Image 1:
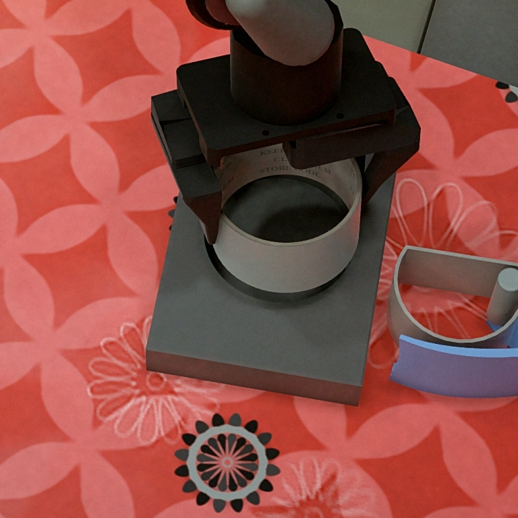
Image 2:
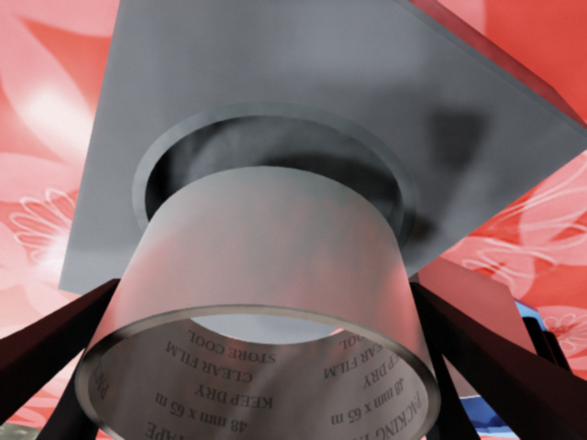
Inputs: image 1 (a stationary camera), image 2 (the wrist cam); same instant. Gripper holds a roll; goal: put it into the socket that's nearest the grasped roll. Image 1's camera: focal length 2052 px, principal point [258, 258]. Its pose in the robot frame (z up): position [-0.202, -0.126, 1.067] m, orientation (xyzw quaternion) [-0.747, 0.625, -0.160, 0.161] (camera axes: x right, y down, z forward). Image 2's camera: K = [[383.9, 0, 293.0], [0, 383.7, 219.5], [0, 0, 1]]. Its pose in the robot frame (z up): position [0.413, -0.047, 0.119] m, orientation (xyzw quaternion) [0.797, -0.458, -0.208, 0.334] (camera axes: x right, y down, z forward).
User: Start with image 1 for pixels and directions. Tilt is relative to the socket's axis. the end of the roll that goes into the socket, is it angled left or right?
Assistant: right
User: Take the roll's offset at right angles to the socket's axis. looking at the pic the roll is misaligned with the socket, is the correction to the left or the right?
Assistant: to the left
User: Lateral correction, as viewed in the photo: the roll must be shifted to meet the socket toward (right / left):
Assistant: Left
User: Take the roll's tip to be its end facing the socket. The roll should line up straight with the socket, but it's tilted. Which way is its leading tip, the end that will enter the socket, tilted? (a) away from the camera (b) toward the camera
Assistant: b
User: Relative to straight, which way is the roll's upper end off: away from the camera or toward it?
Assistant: Its upper end is off away from the camera.
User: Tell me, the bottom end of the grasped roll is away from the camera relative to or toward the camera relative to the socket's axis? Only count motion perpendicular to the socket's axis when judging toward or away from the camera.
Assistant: toward
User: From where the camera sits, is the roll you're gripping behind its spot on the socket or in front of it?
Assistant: In front
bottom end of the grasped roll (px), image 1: [285, 230]
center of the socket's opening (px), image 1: [280, 233]
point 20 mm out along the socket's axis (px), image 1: [281, 217]
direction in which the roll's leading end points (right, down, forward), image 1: [0.00, 0.55, 0.83]
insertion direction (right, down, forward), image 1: [-0.04, 0.44, 0.90]
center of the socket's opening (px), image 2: [274, 226]
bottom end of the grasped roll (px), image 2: [271, 275]
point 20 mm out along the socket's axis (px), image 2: [270, 274]
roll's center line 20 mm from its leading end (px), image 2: [267, 327]
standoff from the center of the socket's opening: 15.8 mm
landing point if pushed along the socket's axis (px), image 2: [274, 239]
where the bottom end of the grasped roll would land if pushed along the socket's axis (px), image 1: [283, 243]
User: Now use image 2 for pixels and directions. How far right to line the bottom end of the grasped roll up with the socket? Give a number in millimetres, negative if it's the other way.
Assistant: -0.4
